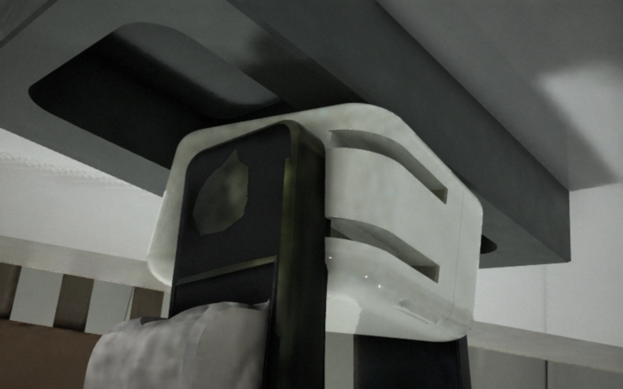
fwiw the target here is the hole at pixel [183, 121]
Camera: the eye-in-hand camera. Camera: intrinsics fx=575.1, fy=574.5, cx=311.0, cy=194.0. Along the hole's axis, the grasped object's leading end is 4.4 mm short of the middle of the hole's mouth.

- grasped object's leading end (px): (336,163)
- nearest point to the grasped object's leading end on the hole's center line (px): (178,142)
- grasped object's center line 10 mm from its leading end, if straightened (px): (329,213)
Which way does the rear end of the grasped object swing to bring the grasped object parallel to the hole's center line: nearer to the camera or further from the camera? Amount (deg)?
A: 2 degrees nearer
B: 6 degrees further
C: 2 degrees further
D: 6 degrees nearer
A
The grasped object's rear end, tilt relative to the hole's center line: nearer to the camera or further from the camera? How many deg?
further, 2 degrees
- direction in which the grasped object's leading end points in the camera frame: [0.18, -0.93, 0.33]
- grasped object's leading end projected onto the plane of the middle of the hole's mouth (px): (339,142)
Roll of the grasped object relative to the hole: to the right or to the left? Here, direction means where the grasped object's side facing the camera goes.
right
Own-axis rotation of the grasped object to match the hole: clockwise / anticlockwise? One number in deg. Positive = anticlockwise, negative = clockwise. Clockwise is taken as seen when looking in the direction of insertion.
7
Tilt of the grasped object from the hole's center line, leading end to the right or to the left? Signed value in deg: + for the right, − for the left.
2
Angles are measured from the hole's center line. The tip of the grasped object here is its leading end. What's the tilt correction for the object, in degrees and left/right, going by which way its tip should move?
2° left
